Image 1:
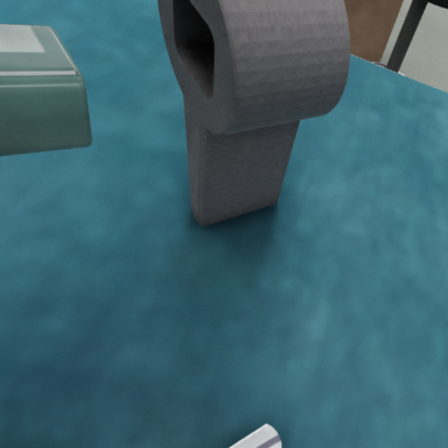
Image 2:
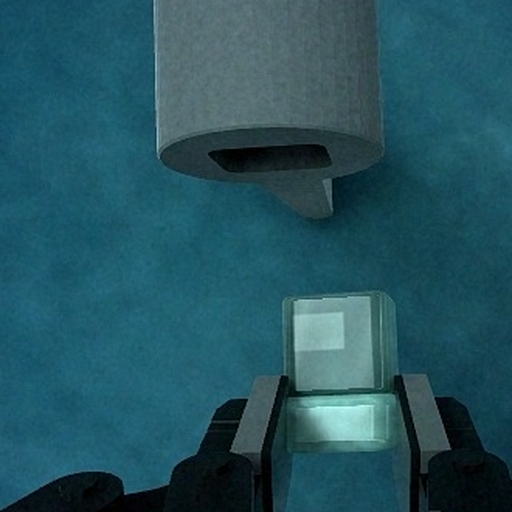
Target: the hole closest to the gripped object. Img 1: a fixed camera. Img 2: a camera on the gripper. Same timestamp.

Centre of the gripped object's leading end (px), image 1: (73, 87)
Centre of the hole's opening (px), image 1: (193, 43)
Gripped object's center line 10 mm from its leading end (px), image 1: (15, 89)
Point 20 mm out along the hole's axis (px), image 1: (111, 48)
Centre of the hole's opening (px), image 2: (272, 159)
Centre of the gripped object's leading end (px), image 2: (340, 299)
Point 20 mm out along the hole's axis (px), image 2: (275, 248)
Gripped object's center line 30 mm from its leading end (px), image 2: (344, 440)
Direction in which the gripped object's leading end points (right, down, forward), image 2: [-0.04, -0.98, 0.19]
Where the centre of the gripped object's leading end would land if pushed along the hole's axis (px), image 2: (334, 154)
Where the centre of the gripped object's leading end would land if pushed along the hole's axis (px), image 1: (216, 72)
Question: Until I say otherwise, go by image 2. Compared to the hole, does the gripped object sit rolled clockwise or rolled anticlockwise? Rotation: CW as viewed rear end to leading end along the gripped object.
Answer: Anticlockwise
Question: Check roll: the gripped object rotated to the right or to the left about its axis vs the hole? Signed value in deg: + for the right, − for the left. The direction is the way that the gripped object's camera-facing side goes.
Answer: -5
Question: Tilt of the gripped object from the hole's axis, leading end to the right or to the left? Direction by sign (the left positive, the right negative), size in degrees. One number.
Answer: -1
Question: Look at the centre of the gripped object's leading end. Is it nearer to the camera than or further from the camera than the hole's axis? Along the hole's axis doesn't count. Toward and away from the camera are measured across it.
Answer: Nearer
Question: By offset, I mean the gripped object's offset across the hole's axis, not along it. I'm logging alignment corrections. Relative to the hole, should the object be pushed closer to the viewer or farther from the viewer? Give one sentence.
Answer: It should be pushed farther from the viewer.
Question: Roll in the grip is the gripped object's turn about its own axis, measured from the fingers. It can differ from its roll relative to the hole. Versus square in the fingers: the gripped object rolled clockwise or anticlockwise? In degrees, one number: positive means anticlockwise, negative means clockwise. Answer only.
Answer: 11
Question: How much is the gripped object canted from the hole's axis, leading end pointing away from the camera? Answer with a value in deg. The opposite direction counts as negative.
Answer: 6
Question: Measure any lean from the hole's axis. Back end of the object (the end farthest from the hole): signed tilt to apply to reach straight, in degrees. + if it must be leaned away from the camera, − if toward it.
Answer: 6°
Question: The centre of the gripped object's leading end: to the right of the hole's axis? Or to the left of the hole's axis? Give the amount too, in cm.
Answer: Right, 1.4 cm
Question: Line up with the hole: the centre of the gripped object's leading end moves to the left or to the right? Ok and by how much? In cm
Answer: Left, 1.4 cm
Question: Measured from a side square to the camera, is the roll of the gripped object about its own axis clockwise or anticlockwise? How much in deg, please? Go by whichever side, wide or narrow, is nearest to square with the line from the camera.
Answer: Anticlockwise, 11°
